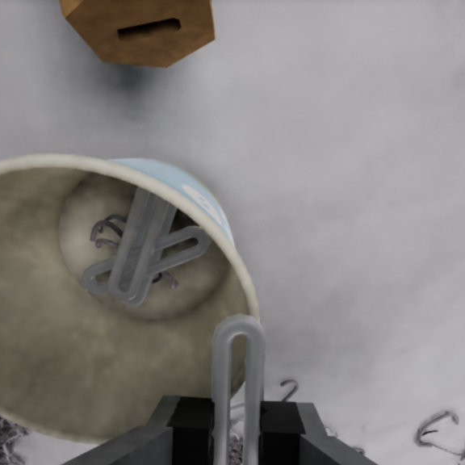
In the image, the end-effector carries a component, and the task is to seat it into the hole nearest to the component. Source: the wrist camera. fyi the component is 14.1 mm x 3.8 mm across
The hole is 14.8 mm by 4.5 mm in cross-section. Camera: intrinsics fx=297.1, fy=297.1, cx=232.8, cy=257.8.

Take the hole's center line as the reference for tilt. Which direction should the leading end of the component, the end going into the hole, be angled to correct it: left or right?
left
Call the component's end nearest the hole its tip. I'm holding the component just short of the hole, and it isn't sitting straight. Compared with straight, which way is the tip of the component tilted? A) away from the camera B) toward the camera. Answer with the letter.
B
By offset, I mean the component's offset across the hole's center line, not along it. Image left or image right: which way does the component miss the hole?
Image right
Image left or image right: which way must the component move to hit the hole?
Image left
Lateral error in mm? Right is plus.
9.1 mm
